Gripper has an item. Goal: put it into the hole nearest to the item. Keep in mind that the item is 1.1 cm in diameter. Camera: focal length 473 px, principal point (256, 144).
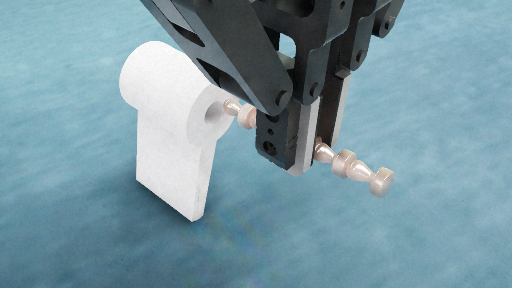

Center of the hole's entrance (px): (214, 113)
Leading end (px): (226, 104)
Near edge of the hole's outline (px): (207, 109)
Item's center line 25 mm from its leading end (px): (269, 126)
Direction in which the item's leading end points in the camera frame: [-0.76, -0.41, 0.51]
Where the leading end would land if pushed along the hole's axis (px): (224, 103)
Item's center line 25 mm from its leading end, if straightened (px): (269, 129)

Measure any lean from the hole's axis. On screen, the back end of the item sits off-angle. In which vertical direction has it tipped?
Up

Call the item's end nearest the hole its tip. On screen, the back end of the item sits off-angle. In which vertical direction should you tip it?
Down

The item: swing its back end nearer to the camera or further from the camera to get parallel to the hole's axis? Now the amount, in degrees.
3° further

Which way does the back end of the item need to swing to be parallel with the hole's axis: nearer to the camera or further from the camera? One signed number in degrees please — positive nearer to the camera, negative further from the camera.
-3

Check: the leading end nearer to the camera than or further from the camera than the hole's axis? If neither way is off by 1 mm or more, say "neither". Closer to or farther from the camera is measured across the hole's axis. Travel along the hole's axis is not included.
Further
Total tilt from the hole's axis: 3°
